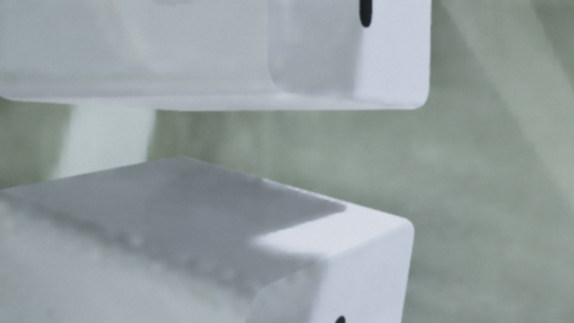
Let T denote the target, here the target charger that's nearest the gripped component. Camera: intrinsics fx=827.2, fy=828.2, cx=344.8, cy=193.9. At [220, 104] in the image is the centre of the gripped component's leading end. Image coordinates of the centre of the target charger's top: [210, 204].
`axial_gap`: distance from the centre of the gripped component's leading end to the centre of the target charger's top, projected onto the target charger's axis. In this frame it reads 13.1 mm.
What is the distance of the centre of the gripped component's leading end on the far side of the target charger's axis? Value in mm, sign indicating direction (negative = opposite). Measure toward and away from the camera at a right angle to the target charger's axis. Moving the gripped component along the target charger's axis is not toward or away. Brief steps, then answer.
Leading end at [220, 104], target charger at [210, 204]
Gap along the axis ≈ 13.1 mm
Pushed straight on, it lands at [212, 202]
Its miss has a component of 2.5 px away from the camera
Scale that way ≈ 2.17 px/mm
Offset = 2.5 / 2.17 = 1.2 mm
Answer: 1.2
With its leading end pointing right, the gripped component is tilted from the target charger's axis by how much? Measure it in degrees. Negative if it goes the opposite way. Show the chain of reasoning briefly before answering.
Leading end at [220, 104]
10 mm back along its center line: [221, 26]
If it were straight, that would be at [227, 26]
The difference has a component of 6.3 px left
At about 7.97 px/mm, that's 6.3 / 7.97 = 0.8 mm
Its top leans asin(0.8 / 10) = 5° that way, so its leading end points right
Answer: 5
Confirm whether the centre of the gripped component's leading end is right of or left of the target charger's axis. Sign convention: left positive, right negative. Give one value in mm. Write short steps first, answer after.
Leading end at [220, 104], target charger at [210, 204]
Gap along the axis ≈ 13.1 mm
Pushed straight on, it lands at [212, 202]
Its miss has a component of 1.7 px right
Scale that way ≈ 7.64 px/mm
Offset = 1.7 / 7.64 = 0.2 mm
Answer: -0.2
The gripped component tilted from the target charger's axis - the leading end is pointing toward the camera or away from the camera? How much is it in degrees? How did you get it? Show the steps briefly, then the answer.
If it were straight, the gripped component would be seen about 80° from end-on
It's seen about 92° from end-on
Its top leans 92 - 80 = 12° away from the camera, so its leading end points toward the camera
Answer: toward, 12°
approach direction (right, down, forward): [-0.12, 0.96, 0.26]
